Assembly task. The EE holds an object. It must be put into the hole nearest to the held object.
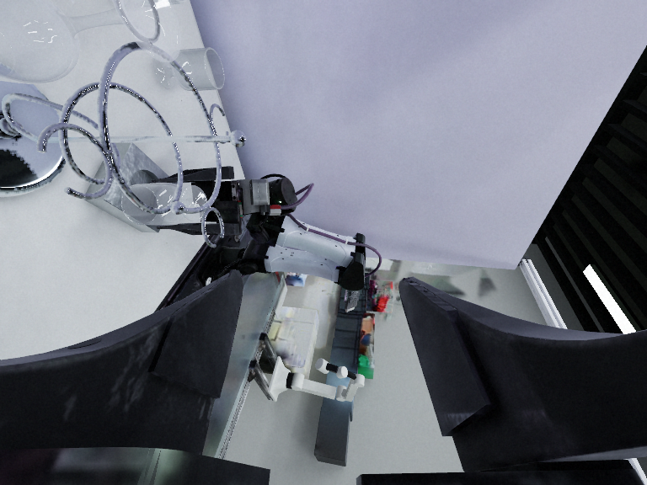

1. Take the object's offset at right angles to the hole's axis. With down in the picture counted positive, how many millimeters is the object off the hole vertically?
23.6 mm

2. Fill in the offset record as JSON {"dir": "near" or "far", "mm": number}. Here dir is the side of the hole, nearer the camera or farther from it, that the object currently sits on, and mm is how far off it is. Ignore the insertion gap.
{"dir": "near", "mm": 18.6}

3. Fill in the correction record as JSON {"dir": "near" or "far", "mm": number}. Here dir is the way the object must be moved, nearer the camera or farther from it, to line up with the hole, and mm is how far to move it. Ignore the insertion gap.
{"dir": "far", "mm": 18.6}

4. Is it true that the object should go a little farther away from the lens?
Yes

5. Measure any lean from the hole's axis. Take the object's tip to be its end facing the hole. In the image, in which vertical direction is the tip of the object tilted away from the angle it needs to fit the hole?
Down

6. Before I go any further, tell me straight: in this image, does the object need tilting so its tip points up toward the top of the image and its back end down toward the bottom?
Yes

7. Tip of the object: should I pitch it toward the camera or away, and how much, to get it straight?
Toward, 7°

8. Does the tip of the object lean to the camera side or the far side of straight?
It leans to the far side, by 7°.

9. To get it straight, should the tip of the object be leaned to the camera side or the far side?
Lean it 7° to the camera side.
